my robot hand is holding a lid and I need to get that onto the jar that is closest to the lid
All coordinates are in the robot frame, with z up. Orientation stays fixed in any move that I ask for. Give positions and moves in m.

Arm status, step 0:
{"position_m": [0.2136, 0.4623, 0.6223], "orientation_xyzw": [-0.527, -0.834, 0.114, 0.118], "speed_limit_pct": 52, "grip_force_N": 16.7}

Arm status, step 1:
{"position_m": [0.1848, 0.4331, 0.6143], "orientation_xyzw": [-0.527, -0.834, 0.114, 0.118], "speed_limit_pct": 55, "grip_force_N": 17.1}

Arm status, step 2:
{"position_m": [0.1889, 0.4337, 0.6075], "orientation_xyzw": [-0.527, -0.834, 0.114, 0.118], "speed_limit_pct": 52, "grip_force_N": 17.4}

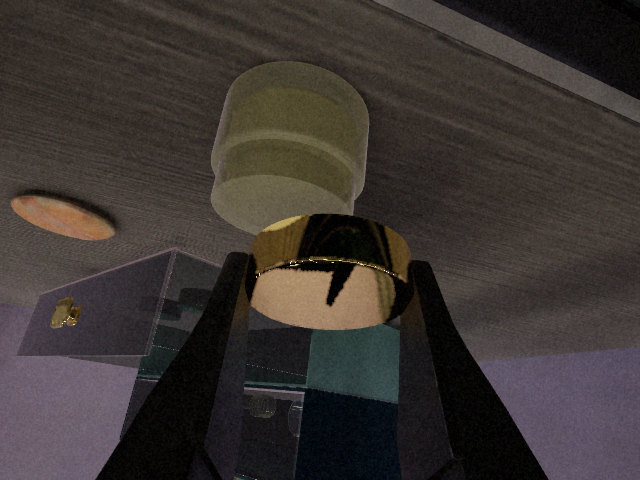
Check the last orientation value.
[-0.527, -0.834, 0.114, 0.118]
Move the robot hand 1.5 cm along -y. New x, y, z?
[0.1889, 0.4187, 0.6075]
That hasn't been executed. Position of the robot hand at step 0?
[0.2136, 0.4623, 0.6223]
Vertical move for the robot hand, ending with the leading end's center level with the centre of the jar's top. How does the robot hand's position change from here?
[0.0000, 0.0000, -0.0112]
